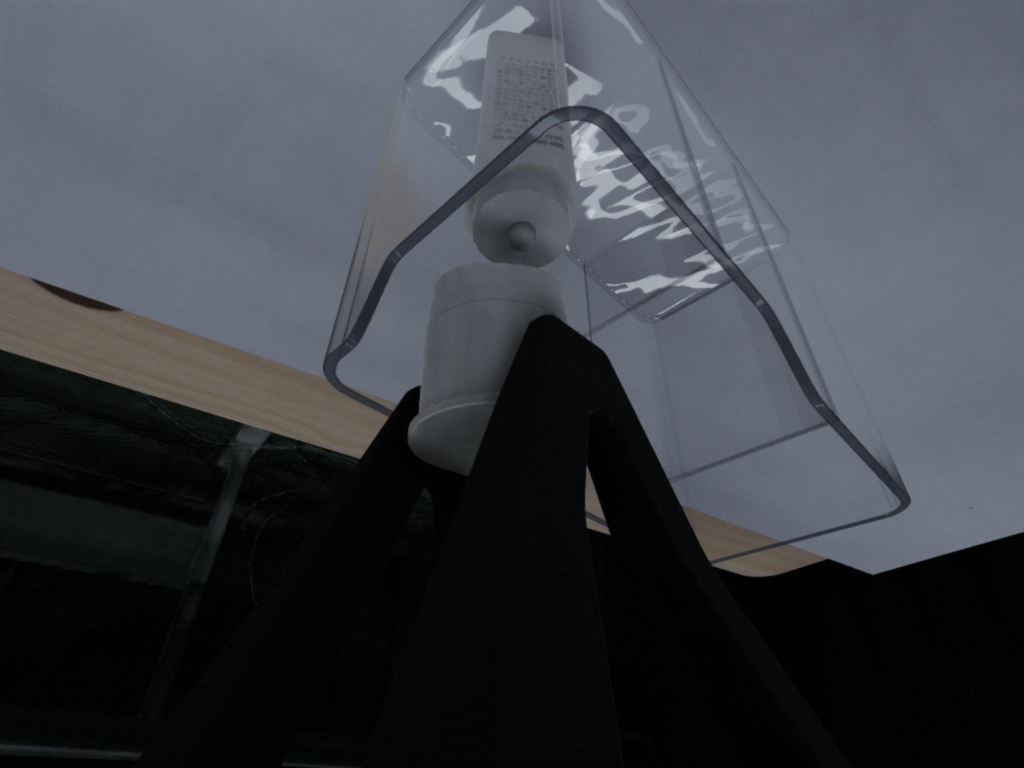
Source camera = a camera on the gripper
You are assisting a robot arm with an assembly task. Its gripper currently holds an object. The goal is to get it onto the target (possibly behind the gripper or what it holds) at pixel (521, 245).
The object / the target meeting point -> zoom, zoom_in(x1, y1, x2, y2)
zoom_in(410, 210, 630, 430)
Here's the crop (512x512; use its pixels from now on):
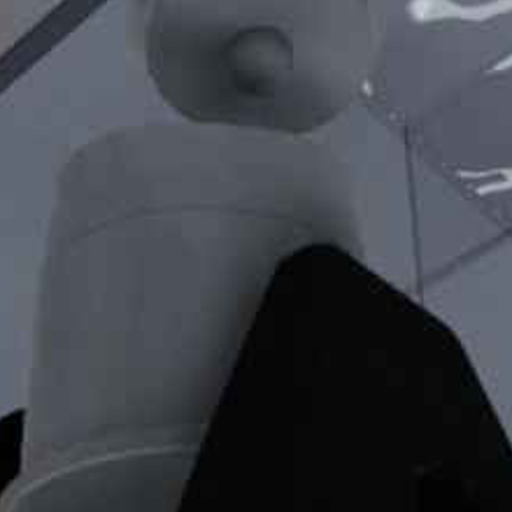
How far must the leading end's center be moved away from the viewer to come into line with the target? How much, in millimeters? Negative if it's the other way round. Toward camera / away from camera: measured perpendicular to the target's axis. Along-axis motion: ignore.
-0.4
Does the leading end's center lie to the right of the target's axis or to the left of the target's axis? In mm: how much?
left, 4.1 mm
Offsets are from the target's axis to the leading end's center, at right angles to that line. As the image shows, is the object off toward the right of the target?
No
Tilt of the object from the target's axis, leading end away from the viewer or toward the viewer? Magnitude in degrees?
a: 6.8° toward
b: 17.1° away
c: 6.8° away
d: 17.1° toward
a
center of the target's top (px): [259, 83]
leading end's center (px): [203, 226]
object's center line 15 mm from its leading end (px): [203, 399]
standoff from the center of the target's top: 16.1 mm
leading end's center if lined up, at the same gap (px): [258, 223]
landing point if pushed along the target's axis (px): [208, 86]
